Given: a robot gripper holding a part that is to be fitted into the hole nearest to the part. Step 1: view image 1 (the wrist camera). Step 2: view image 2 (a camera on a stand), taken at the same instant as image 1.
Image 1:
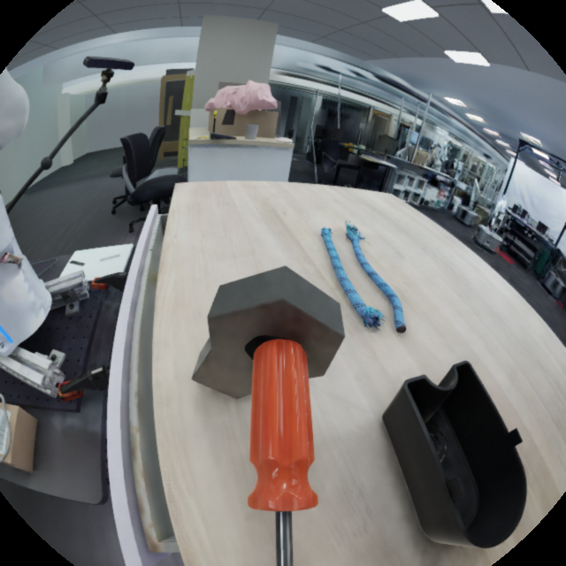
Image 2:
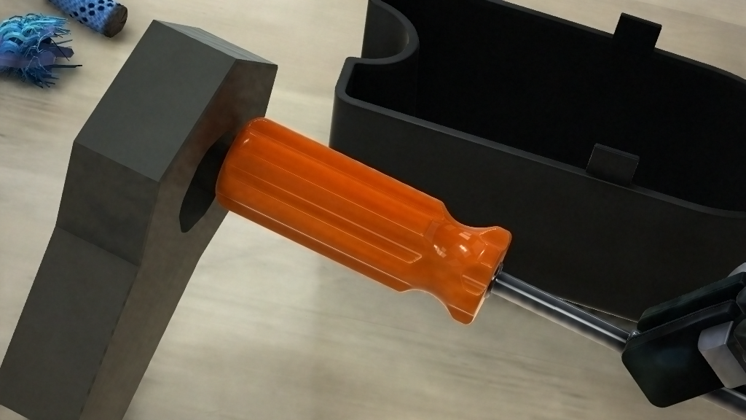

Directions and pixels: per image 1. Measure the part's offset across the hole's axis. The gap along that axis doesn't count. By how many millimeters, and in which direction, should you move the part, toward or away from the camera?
9.4 mm away from the camera

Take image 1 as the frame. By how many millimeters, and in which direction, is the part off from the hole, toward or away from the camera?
9.4 mm toward the camera

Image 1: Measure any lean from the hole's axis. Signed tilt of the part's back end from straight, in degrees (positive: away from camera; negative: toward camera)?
+4°

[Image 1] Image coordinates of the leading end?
x=280, y=349

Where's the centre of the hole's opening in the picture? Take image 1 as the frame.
x=272, y=352

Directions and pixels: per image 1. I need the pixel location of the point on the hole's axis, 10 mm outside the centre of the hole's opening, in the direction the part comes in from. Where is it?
x=270, y=365

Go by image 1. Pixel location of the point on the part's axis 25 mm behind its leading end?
x=280, y=390

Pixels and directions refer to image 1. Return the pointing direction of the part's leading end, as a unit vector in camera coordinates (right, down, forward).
[-0.02, -0.68, 0.73]

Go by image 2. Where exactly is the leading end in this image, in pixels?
x=231, y=156

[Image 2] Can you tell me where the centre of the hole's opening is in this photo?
x=206, y=181

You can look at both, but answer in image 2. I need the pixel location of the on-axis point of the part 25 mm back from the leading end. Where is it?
x=307, y=192

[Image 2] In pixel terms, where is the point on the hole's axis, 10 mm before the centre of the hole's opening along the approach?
x=236, y=196

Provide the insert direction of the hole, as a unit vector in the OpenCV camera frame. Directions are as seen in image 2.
[-0.88, -0.42, 0.20]

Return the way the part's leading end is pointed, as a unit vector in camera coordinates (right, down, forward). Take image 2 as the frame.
[-0.90, -0.43, 0.09]

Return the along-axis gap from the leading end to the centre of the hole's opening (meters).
0.0041

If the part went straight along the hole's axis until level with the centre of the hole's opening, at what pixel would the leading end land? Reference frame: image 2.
x=219, y=150

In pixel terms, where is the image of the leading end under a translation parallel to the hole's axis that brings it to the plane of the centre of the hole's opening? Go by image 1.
x=280, y=343

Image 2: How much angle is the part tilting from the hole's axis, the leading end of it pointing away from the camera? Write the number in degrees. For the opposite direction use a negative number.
-6
